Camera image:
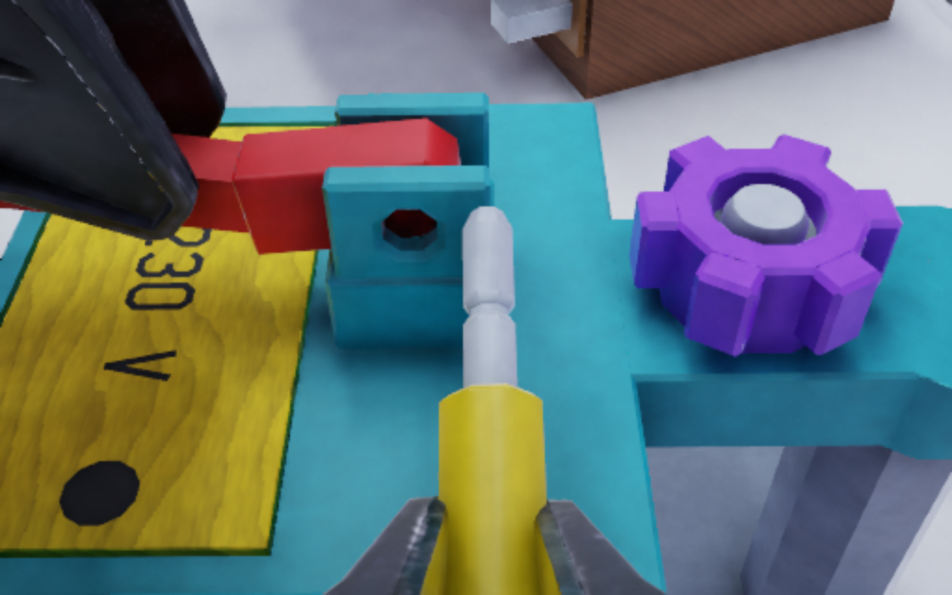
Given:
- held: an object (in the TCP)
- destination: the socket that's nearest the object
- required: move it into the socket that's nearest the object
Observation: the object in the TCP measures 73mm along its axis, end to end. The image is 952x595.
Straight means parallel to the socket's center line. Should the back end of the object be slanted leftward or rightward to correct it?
It should be slanted leftward.

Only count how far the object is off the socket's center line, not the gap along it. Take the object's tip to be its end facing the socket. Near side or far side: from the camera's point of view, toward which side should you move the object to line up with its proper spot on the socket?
Far side

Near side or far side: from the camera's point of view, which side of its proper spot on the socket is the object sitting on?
Near side

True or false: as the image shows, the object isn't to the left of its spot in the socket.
True

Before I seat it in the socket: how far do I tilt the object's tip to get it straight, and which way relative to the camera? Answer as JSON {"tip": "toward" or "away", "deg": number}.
{"tip": "away", "deg": 16}

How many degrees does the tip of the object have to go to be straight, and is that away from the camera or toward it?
16°, away from the camera
